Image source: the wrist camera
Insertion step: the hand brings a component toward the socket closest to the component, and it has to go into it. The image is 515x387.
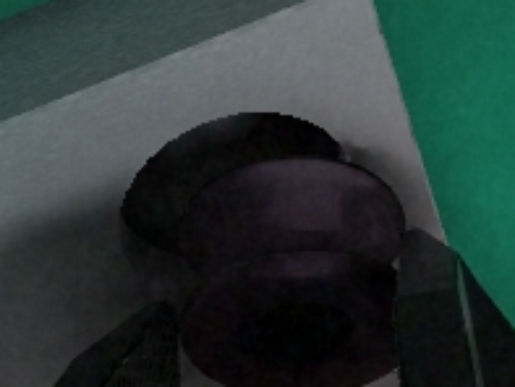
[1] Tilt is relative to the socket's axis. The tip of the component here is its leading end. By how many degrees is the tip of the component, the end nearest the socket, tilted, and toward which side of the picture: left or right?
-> 13° to the right
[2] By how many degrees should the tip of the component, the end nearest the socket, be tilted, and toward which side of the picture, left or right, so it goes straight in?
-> 13° to the left
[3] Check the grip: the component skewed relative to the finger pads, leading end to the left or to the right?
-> right
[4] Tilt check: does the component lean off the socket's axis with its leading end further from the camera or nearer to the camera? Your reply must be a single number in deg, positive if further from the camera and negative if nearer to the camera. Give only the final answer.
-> -7
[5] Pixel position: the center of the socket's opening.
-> [241, 213]
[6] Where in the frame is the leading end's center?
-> [292, 229]
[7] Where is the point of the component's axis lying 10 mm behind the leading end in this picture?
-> [296, 291]
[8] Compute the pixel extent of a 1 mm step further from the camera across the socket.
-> 5.0
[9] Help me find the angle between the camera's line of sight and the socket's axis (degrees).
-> 45°
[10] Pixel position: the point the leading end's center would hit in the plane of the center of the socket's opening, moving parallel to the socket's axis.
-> [284, 205]
